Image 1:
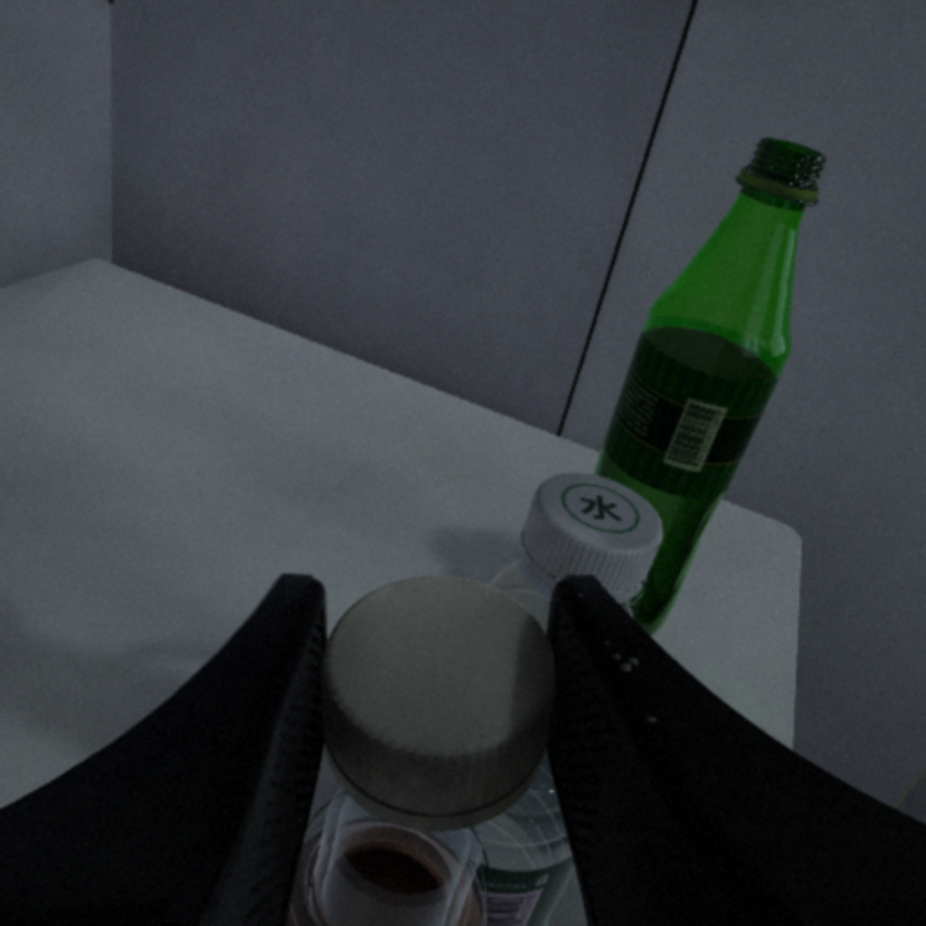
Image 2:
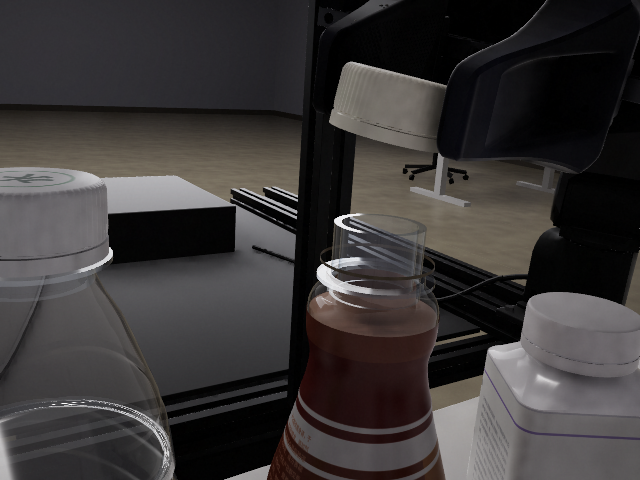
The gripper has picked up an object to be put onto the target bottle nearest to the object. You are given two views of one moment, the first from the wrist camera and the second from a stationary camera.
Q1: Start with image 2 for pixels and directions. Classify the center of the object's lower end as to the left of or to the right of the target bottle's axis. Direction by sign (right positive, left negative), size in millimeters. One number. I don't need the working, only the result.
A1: -0.2
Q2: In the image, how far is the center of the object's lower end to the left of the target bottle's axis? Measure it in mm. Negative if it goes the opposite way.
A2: 0.2
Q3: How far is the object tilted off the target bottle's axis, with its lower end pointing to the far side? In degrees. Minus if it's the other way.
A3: 1
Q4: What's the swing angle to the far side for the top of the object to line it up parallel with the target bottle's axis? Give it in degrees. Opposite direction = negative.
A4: 1
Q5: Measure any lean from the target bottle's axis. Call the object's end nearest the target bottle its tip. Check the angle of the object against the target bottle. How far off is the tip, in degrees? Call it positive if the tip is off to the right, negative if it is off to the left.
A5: -10°
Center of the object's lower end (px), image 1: (436, 727)
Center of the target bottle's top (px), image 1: (405, 828)
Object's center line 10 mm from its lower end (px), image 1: (438, 681)
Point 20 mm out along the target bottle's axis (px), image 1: (429, 746)
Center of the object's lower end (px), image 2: (387, 136)
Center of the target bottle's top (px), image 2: (380, 224)
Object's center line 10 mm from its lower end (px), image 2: (397, 98)
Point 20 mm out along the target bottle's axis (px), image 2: (386, 150)
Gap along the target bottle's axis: 23.9 mm
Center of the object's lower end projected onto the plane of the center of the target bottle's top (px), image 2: (379, 224)
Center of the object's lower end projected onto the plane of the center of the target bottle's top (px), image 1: (406, 827)
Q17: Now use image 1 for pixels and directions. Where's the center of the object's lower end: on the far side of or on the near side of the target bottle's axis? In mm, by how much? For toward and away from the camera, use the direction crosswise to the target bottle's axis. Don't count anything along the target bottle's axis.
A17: 0.3 mm to the far side
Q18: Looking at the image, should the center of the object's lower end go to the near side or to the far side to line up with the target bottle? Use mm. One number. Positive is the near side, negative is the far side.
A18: 0.3
